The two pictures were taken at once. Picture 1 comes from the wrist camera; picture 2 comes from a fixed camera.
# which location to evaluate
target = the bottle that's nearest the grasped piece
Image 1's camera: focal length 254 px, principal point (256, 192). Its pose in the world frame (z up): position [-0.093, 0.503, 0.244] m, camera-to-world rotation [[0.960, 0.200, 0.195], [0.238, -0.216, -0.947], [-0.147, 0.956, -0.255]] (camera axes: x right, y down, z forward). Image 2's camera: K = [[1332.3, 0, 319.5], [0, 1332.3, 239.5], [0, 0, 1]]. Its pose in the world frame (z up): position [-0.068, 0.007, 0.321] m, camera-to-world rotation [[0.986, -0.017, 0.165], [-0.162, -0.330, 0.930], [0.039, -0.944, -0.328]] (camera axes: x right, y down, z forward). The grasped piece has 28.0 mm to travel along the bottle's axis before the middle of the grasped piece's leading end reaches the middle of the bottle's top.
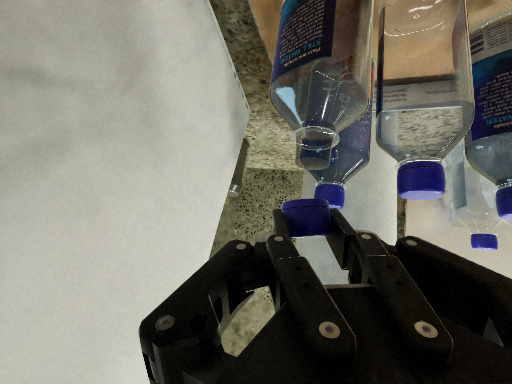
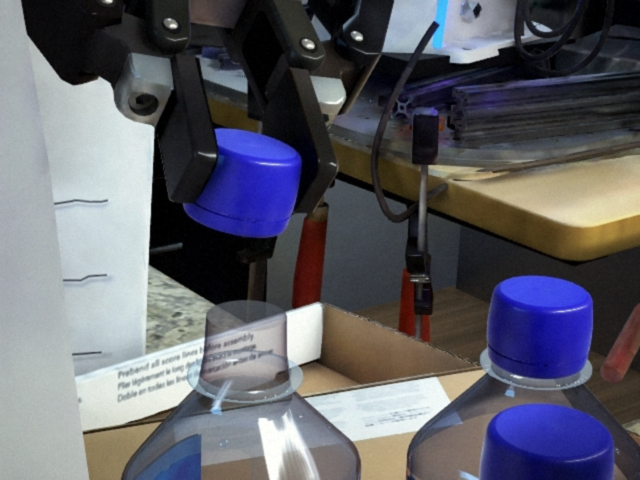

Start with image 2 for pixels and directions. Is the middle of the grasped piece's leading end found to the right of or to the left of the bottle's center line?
Left
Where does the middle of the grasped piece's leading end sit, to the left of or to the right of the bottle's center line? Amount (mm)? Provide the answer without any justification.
Left, 4.0 mm
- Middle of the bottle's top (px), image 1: (312, 164)
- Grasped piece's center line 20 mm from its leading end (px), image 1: (306, 233)
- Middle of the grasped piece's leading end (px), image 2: (234, 218)
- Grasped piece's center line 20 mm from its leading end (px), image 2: (250, 150)
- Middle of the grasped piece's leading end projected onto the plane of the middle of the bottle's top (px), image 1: (308, 161)
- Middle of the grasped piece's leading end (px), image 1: (304, 202)
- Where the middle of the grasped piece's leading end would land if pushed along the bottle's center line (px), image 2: (232, 312)
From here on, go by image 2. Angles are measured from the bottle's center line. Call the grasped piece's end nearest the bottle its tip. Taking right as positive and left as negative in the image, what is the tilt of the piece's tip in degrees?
-11°
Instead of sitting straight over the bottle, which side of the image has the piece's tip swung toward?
Left
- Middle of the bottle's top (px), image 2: (246, 315)
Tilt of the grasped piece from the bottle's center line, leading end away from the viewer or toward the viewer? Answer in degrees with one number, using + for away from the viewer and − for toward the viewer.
0
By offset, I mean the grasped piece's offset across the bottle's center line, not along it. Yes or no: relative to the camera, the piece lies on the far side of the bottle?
Yes
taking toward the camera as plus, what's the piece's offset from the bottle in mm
-2.0 mm
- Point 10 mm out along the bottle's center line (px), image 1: (310, 178)
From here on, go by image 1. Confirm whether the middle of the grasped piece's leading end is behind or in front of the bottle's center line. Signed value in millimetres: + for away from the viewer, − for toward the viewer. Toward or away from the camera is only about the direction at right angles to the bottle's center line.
-3.7
